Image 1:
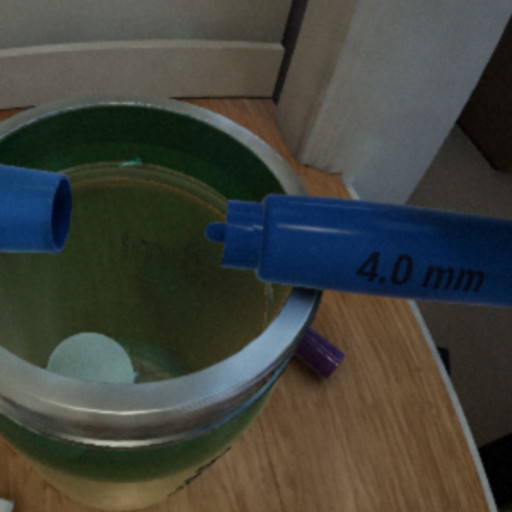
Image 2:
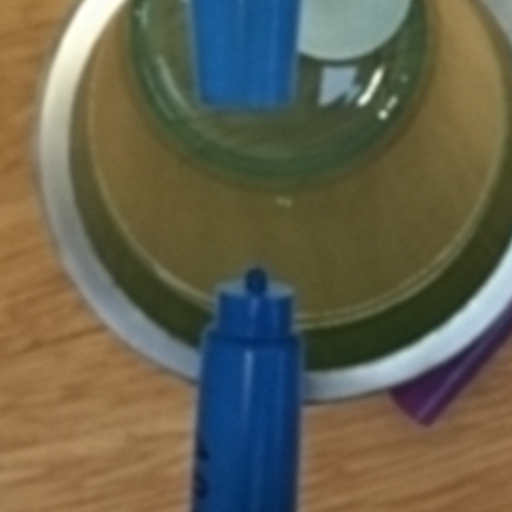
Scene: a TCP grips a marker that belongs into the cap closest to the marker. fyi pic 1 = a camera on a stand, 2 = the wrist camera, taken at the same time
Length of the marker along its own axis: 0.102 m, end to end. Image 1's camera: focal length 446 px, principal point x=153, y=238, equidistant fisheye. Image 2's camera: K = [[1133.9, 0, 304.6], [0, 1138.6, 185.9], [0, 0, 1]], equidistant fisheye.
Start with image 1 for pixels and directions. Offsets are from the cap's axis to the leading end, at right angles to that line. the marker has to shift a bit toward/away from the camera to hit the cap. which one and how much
toward, 3 mm
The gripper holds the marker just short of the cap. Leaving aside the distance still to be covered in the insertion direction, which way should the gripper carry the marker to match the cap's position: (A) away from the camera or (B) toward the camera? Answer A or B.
B
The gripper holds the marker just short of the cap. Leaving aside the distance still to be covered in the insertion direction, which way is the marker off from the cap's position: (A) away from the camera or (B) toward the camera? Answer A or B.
A
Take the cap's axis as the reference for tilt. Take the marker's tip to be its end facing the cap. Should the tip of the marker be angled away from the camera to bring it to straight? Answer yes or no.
no
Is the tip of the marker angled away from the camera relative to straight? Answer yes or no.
yes
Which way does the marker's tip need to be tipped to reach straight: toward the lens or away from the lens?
Toward the lens, by 5°.
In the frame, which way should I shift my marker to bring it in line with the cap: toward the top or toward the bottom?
top
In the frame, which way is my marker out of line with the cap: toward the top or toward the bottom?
bottom
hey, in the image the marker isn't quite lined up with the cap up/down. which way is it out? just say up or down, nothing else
down
